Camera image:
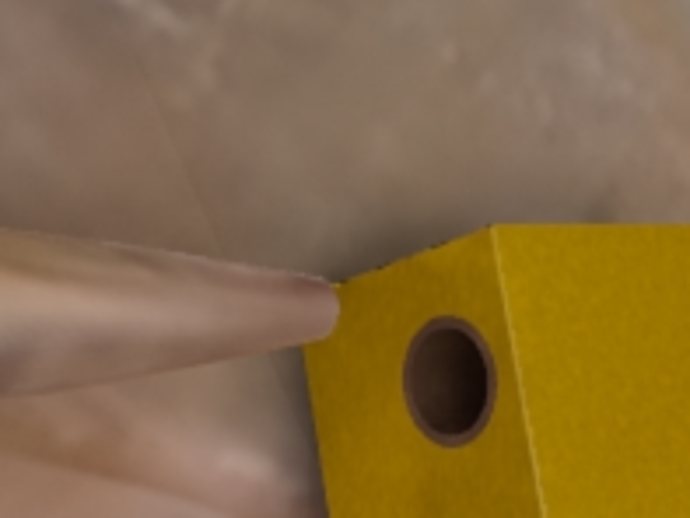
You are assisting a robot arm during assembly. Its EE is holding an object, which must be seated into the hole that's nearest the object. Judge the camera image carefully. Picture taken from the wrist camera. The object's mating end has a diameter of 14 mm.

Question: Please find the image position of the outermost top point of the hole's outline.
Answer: (446, 327)
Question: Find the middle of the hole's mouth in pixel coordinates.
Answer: (448, 381)
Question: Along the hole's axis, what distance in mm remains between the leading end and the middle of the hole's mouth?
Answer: 27.2 mm
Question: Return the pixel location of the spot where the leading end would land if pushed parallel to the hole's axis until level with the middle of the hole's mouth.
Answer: (482, 304)
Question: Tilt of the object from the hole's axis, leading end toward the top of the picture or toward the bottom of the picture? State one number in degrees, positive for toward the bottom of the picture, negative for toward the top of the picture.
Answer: 0
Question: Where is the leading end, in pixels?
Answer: (330, 308)
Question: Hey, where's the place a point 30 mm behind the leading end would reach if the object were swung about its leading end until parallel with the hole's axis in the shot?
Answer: (145, 312)
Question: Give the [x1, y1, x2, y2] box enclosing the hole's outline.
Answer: [410, 327, 487, 435]
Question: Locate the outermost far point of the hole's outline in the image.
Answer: (410, 381)
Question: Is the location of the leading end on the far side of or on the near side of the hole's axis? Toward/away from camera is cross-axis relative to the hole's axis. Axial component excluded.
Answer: Near side
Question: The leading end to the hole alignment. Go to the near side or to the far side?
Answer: Far side
